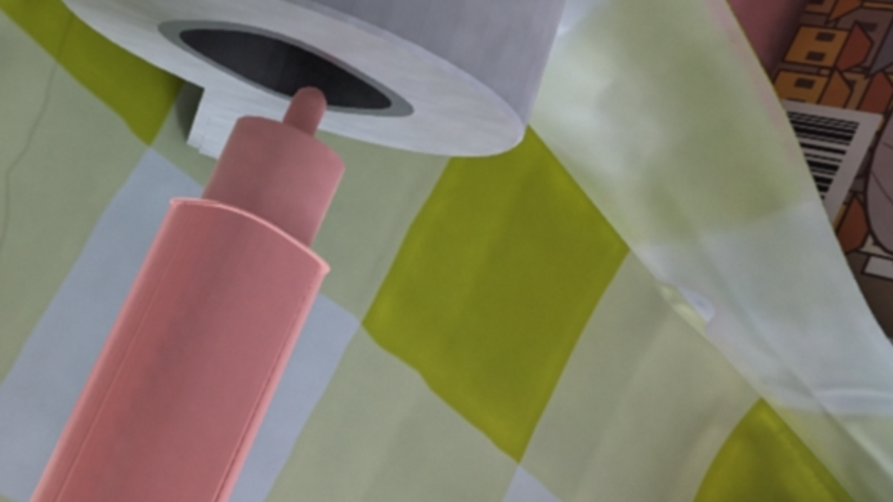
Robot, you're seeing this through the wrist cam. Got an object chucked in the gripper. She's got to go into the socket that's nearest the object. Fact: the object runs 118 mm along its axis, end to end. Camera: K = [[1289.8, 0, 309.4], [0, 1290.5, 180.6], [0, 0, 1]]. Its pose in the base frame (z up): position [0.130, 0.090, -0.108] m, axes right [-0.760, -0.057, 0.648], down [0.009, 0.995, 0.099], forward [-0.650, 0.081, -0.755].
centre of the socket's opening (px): [284, 70]
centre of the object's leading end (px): [315, 89]
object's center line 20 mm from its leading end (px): [231, 274]
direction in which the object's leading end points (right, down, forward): [0.39, -0.88, 0.29]
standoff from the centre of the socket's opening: 1.1 mm
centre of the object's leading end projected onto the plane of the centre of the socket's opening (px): [319, 78]
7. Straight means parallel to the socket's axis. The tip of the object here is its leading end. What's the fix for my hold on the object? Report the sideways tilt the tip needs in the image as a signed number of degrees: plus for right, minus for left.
-5°
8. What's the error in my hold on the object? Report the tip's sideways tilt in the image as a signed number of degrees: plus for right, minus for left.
5°
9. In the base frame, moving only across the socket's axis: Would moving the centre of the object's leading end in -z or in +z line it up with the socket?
-z
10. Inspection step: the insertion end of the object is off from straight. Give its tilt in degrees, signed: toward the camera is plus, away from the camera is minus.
-8°
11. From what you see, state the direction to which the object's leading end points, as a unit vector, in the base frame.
[-0.49, -0.87, -0.05]
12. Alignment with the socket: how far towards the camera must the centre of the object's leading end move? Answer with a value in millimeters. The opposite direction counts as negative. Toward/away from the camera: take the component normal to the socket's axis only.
-1.8
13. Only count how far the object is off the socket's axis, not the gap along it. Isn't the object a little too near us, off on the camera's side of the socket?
Yes
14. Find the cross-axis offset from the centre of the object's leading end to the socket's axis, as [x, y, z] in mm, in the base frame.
[1.5, -0.5, -3.6]
